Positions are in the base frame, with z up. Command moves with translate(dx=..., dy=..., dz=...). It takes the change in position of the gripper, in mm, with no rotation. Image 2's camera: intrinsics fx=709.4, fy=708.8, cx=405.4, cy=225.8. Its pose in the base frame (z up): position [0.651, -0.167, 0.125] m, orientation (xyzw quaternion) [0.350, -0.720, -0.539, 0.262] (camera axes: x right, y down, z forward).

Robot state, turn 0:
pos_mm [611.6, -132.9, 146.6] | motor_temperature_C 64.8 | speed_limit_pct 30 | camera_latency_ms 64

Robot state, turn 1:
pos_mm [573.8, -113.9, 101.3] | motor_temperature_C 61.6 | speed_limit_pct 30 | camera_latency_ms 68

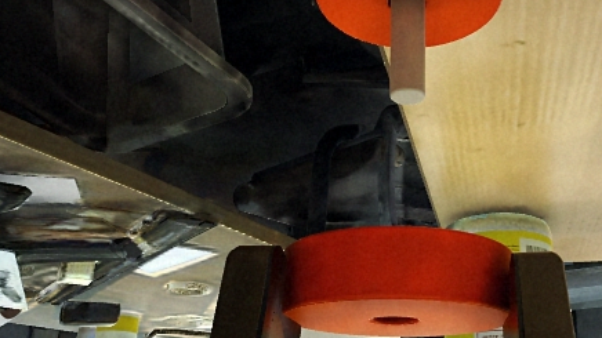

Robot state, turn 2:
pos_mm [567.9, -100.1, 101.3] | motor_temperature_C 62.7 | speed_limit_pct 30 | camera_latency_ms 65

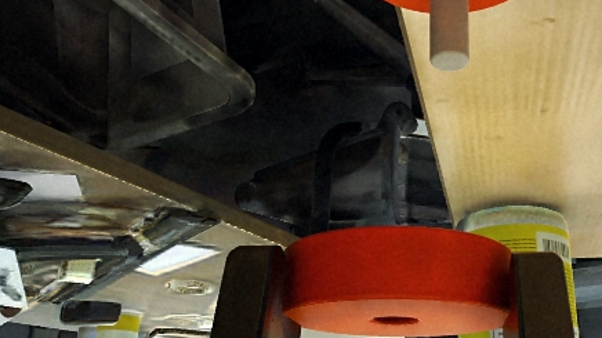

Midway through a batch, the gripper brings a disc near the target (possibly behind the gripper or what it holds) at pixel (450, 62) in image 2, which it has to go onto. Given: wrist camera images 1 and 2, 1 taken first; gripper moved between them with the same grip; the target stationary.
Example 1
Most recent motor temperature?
62.7 C

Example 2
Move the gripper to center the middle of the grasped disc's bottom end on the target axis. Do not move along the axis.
translate(dx=-4.0, dy=-8.0, dz=0.0)

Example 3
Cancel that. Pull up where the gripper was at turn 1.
[573.8, -113.9, 101.3]

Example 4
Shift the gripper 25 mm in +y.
translate(dx=0.0, dy=25.0, dz=0.0)
